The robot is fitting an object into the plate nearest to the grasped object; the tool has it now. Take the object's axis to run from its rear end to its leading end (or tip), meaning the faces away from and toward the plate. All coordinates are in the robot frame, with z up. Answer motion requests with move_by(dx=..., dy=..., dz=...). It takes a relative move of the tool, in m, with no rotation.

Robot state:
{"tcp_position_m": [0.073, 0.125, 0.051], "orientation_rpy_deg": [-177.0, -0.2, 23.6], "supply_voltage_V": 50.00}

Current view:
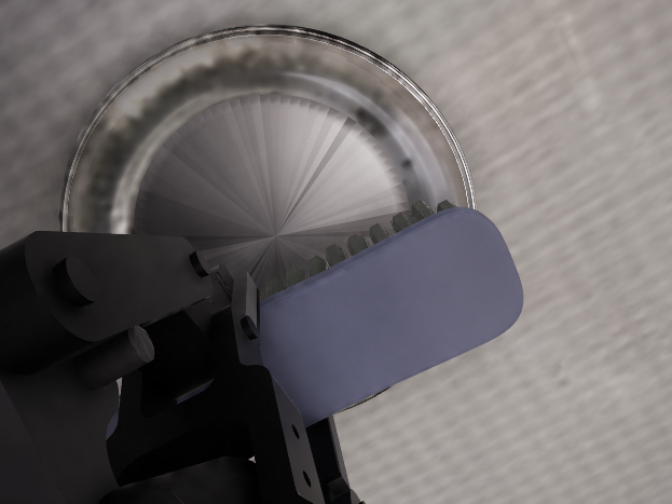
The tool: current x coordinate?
0.073
